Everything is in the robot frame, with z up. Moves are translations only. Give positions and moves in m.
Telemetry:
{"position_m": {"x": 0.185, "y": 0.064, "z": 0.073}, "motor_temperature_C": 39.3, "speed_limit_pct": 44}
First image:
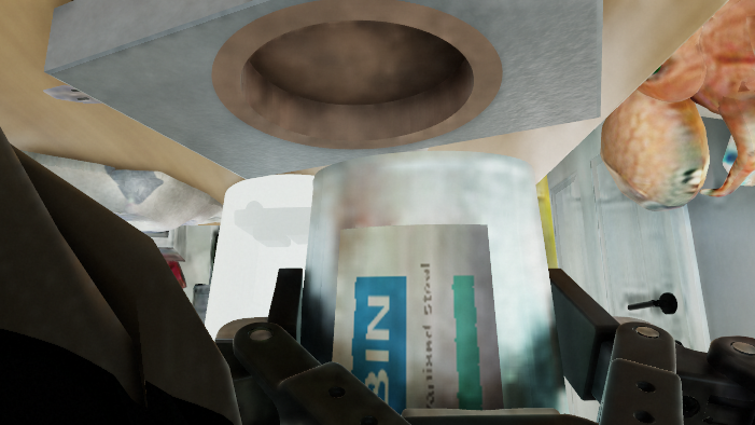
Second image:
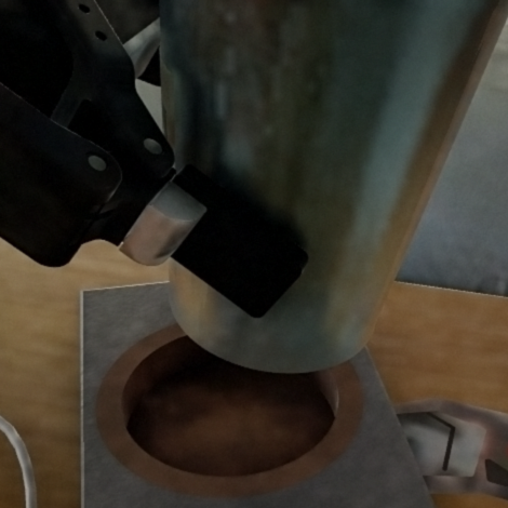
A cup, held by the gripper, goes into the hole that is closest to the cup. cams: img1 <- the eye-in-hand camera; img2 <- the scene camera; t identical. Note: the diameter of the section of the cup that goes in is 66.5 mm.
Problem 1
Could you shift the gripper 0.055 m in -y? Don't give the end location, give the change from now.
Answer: {"x": 0.000, "y": -0.055, "z": 0.000}
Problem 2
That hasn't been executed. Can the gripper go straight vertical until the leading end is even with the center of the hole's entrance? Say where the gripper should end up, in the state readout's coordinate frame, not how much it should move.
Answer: {"x": 0.185, "y": 0.064, "z": 0.050}
